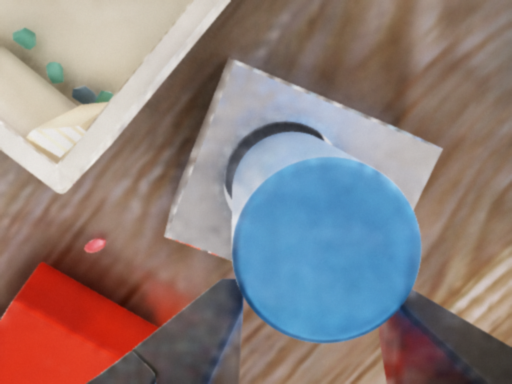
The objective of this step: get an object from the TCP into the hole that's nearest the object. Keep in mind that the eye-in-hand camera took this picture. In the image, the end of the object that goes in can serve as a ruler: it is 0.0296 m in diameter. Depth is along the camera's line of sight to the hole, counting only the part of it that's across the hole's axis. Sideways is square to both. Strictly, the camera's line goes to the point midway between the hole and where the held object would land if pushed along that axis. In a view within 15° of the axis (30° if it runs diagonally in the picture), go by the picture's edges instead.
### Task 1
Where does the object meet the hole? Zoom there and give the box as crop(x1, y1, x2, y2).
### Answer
crop(170, 110, 440, 380)
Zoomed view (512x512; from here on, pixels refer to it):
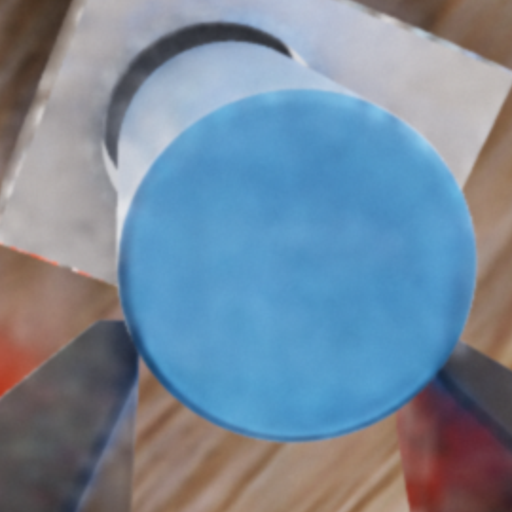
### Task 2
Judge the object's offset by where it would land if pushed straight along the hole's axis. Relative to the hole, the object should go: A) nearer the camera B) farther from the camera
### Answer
A
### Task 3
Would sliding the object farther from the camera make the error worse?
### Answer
Yes
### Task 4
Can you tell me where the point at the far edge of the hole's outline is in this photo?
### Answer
[267, 231]
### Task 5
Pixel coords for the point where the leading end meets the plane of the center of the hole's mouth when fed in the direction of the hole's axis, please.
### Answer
[227, 149]
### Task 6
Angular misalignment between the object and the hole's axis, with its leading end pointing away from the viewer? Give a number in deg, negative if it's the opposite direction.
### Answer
5
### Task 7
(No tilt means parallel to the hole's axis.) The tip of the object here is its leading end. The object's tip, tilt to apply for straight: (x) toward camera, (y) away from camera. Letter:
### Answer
x
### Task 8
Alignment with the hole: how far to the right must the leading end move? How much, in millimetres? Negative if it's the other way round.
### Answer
-0.5
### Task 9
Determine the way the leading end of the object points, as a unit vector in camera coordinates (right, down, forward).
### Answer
[-0.04, -0.16, 0.99]
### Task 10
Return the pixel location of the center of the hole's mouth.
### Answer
[216, 136]
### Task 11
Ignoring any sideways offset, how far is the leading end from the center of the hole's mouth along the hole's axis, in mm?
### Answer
Hard to tell from nearly end-on: probably 0 to 7 mm. A look from the side would settle it.
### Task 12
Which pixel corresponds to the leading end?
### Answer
[229, 152]
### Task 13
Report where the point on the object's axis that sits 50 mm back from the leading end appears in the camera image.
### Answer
[284, 240]
